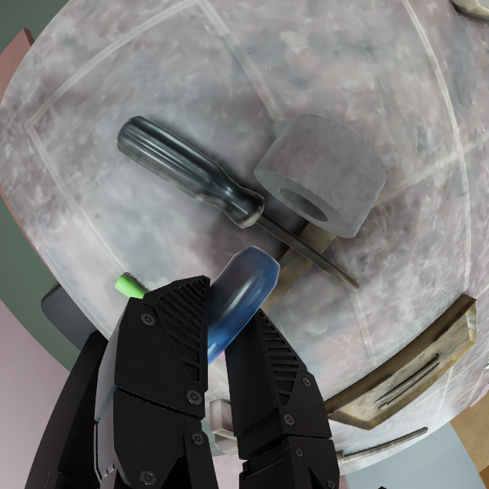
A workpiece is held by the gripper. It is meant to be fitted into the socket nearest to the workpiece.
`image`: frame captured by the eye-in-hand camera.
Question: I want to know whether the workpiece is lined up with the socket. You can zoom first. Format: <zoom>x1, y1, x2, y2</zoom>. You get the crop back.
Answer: <zoom>140, 120, 410, 390</zoom>
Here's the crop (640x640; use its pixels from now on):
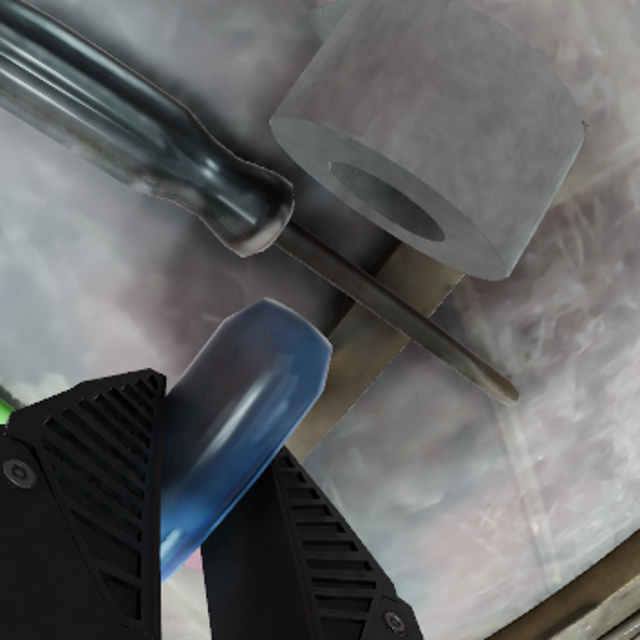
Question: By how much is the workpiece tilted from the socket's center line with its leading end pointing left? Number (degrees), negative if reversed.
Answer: -3
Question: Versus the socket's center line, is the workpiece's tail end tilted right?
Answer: No
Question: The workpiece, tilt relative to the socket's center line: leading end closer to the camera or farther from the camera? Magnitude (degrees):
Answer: Closer, 9°
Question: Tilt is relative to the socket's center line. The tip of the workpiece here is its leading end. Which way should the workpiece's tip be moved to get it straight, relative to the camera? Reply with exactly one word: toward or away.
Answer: away
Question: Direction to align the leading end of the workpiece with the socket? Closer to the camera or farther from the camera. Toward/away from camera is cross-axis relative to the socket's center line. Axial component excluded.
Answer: Closer
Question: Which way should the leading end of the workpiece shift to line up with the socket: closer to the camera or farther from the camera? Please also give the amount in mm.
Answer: Closer, 3 mm
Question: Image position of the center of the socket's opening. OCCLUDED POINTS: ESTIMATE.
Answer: [386, 202]
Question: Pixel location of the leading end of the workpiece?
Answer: [302, 317]
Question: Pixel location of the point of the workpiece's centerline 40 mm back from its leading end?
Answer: [185, 470]
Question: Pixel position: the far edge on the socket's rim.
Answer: [378, 213]
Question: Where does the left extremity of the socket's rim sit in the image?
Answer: [328, 164]
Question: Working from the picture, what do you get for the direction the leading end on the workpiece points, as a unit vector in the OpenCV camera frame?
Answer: [0.58, -0.79, -0.20]
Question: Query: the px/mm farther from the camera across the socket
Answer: 1.2
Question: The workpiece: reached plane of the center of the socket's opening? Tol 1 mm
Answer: No
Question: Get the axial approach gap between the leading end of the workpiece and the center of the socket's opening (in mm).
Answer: 26 mm
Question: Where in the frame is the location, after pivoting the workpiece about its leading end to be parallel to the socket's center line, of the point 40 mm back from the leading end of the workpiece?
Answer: [186, 486]
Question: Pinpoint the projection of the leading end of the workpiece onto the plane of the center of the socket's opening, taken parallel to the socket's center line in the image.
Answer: [379, 201]
